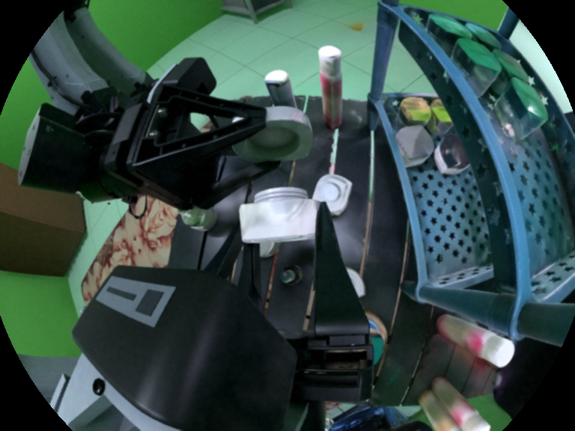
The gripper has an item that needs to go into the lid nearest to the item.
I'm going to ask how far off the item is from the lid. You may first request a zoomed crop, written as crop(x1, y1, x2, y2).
crop(180, 110, 350, 280)
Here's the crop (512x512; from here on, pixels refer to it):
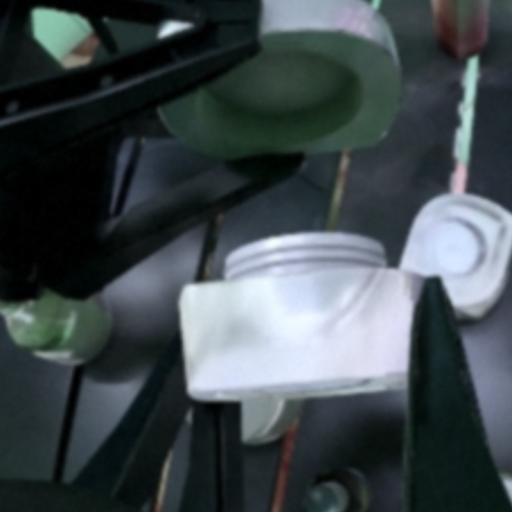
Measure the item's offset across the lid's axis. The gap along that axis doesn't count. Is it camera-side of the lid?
No.
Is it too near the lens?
No
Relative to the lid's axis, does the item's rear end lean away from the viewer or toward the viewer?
away
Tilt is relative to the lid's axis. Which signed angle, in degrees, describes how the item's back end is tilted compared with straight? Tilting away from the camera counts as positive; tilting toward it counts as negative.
+5°
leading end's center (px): [304, 258]
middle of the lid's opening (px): [280, 103]
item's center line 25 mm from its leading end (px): [313, 369]
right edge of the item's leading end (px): [383, 252]
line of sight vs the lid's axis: 54 degrees
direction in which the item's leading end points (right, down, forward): [-0.08, -0.98, 0.18]
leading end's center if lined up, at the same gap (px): [290, 234]
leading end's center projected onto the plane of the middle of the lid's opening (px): [294, 135]
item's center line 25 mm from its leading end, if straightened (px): [314, 367]
